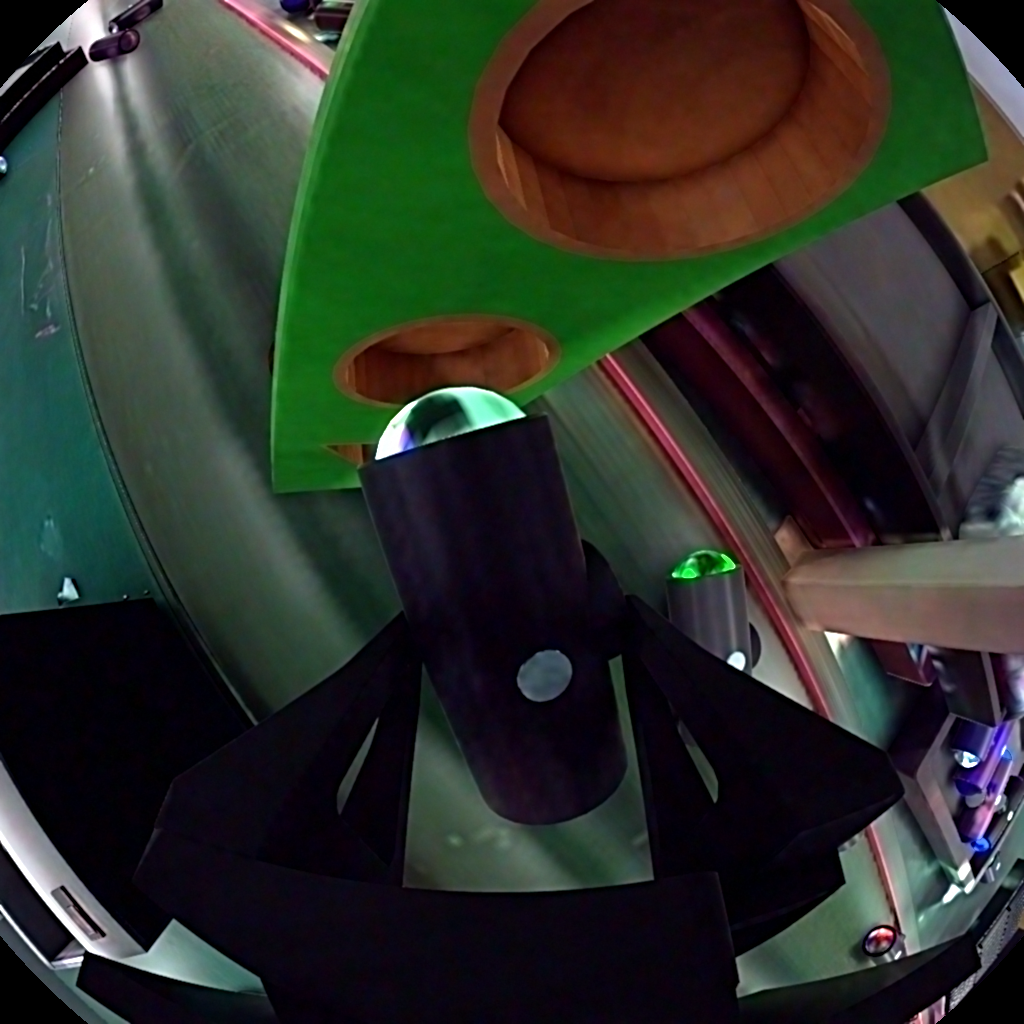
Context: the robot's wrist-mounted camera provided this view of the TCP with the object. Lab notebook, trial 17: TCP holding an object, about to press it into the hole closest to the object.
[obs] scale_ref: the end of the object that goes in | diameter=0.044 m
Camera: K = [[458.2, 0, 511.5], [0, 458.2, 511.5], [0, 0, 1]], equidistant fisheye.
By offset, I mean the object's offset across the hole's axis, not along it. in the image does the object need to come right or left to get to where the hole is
right
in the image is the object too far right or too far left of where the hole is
too far left
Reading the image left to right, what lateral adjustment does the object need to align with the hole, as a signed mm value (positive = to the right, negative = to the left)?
+2.6 mm
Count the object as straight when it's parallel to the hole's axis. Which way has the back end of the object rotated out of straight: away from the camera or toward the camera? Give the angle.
Away from the camera, 14°
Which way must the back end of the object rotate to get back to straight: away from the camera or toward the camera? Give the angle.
Toward the camera, 14°
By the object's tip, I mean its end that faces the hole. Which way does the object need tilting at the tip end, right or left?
Right
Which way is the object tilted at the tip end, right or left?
Left
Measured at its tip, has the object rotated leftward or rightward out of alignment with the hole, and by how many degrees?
Leftward, 9°
